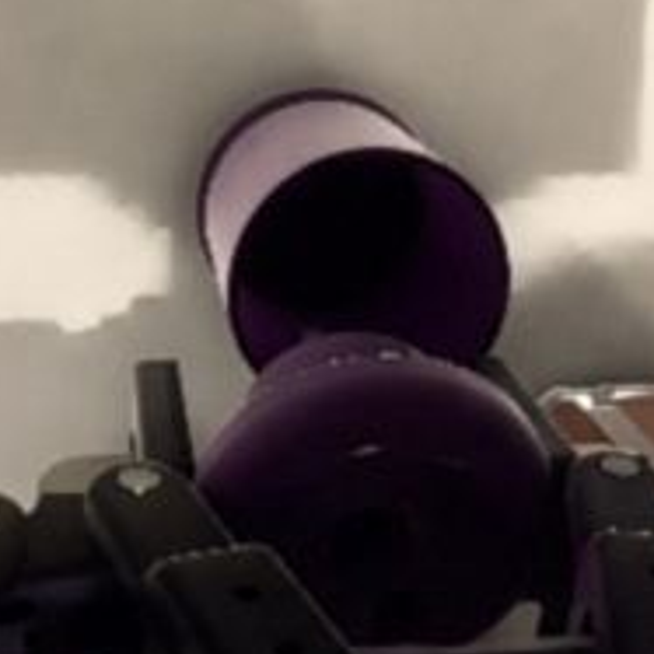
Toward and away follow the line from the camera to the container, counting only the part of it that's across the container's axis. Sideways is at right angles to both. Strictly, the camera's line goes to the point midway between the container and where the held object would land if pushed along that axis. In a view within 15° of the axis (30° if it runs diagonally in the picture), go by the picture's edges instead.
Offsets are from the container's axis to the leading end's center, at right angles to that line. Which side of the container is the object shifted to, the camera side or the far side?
The far side, 8.7 mm.

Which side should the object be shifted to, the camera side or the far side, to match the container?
The camera side, 8.7 mm.

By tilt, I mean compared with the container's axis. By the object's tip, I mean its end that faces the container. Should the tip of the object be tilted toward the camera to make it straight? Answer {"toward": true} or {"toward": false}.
{"toward": false}

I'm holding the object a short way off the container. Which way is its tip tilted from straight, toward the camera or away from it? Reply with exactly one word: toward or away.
toward

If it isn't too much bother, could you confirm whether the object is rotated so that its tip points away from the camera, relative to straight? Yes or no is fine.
No

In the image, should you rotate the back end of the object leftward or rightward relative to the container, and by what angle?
Rightward, 6°

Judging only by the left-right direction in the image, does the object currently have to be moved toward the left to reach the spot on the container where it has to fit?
No

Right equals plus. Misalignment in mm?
-12.2 mm

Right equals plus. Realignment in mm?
12.2 mm
